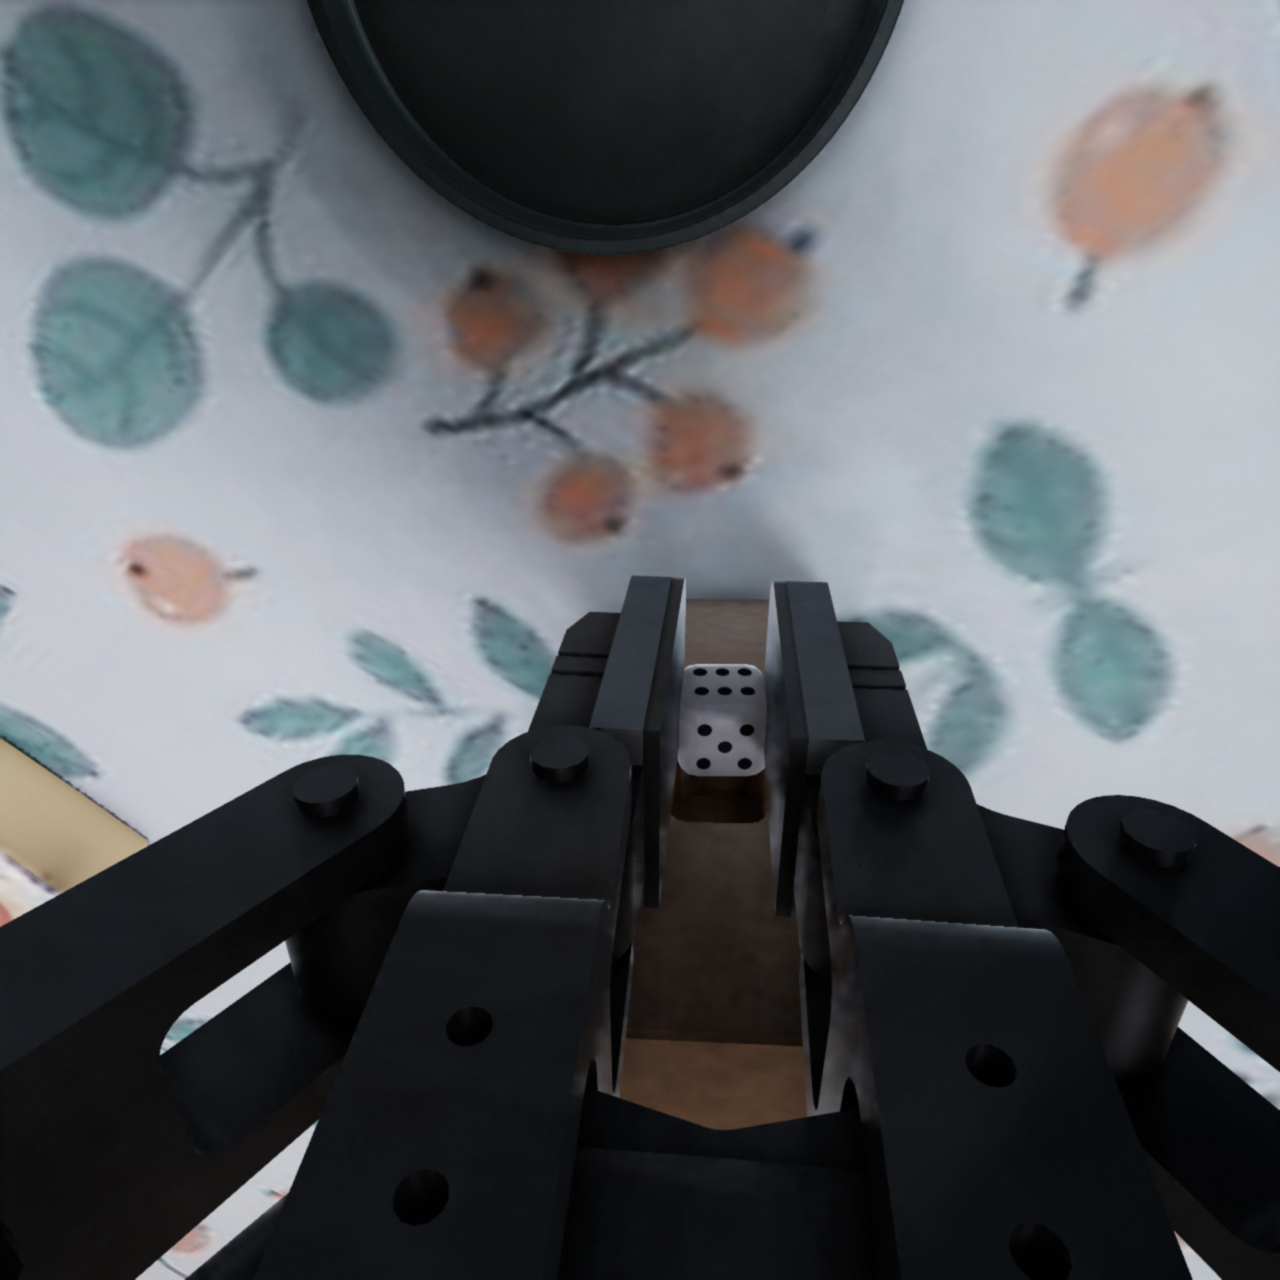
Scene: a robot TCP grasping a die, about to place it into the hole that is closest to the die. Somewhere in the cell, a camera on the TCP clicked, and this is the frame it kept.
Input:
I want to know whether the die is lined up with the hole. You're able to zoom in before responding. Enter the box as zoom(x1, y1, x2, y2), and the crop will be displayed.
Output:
zoom(530, 650, 850, 970)
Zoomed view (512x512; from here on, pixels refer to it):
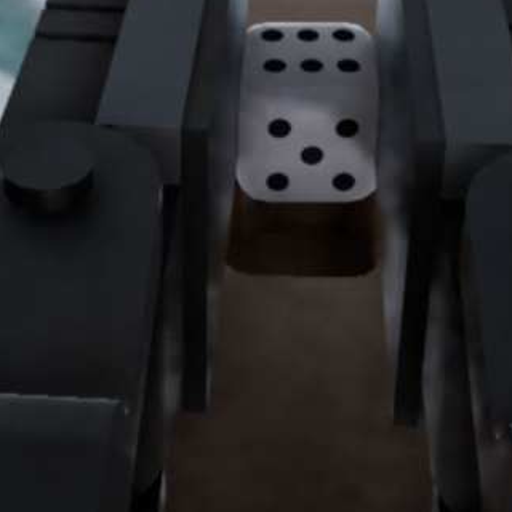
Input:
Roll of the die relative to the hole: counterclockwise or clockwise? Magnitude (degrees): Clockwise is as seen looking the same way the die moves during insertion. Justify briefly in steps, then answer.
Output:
Across its leading end, its midline runs from (237, 169) to (371, 169)
Matched to the hole, that would run from (237, 166) to (371, 172)
So it's rolled about 4° counterclockwise
=> Counterclockwise, 4°
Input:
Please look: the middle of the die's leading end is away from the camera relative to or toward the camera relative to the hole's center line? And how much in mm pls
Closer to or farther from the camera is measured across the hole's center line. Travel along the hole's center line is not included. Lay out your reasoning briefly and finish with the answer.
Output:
Leading end at (304, 169), hole at (300, 223)
Gap along the axis ≈ 10.0 mm
Pushed straight in, it lands at (302, 259)
Its miss has a component of 35.6 px toward the camera
Scale that way ≈ 7.27 px/mm
Offset = 35.6 / 7.27 = 4.9 mm
=> Toward, 4.9 mm
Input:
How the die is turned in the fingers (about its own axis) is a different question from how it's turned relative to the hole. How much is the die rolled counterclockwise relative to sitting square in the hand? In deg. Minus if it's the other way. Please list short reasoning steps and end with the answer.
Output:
Across its leading end, its midline runs from (237, 169) to (371, 169)
Square in the fingers, that would run from (237, 166) to (371, 172)
So it's rolled about 5° counterclockwise
=> 5
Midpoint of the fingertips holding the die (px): (311, 35)
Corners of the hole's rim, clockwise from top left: (226, 173), (375, 176), (382, 278), (219, 273)
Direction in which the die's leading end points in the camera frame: [0.01, 0.86, 0.51]
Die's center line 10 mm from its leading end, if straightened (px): (306, 72)
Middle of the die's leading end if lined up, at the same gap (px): (301, 135)
